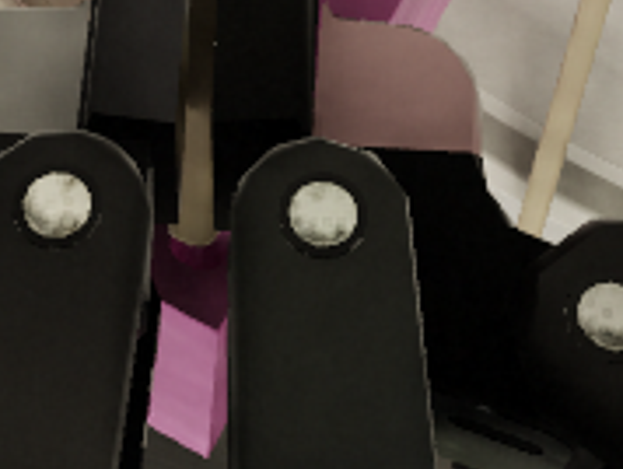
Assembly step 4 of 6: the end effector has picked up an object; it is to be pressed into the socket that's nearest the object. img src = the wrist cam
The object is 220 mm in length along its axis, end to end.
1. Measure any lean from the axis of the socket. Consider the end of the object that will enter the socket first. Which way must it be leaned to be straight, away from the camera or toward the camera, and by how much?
Away from the camera, 20°
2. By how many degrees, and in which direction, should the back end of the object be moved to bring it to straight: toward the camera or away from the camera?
20°, toward the camera
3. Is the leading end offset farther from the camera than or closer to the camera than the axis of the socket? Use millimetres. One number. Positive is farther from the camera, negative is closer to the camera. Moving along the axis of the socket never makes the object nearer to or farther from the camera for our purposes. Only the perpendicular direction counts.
+0.6
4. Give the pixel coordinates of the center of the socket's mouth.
(201, 239)
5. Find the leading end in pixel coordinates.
(195, 228)
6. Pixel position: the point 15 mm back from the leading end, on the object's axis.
(201, 115)
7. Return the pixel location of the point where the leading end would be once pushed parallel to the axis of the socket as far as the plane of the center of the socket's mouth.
(195, 233)
